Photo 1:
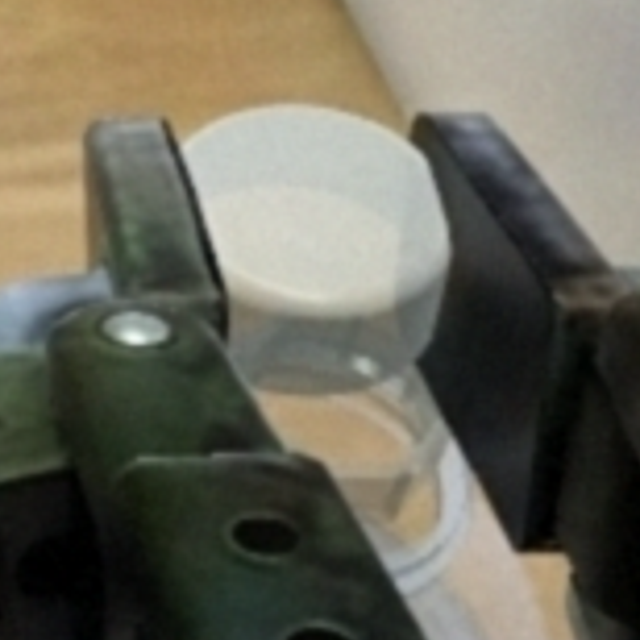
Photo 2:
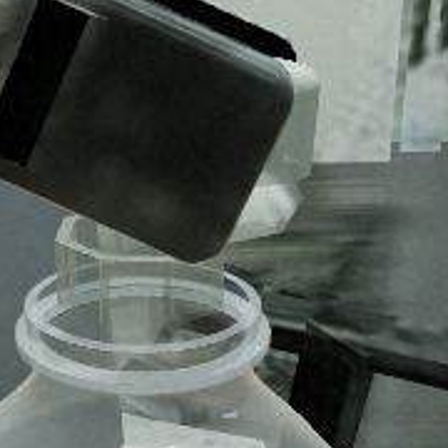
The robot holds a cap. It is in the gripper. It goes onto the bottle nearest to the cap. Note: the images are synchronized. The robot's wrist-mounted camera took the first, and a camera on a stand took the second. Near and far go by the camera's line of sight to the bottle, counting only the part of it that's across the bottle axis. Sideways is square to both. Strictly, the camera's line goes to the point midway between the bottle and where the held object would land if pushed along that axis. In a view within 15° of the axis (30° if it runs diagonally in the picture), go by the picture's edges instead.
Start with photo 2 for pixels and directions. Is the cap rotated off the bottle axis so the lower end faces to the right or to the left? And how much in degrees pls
left, 4.0°
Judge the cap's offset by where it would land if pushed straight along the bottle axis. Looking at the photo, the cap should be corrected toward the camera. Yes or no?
Yes
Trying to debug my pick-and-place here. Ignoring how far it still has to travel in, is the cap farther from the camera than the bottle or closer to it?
Farther
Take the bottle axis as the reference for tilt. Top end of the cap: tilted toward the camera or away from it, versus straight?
Away
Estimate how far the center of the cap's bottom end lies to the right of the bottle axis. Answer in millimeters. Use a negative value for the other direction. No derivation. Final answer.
+7
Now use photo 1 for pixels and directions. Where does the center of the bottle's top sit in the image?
[345, 387]
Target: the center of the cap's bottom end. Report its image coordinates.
[292, 285]
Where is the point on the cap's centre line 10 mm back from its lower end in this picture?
[306, 206]
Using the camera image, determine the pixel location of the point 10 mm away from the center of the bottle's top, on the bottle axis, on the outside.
[372, 318]
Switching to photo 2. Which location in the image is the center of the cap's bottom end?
[199, 161]
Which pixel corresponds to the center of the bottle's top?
[141, 230]
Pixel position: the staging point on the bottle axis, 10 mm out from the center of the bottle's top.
[141, 145]
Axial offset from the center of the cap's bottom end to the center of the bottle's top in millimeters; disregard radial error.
7 mm
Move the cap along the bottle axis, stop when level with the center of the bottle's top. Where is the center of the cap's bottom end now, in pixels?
[198, 217]
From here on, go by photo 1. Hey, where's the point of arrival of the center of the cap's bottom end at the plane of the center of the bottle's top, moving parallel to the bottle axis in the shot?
[276, 332]
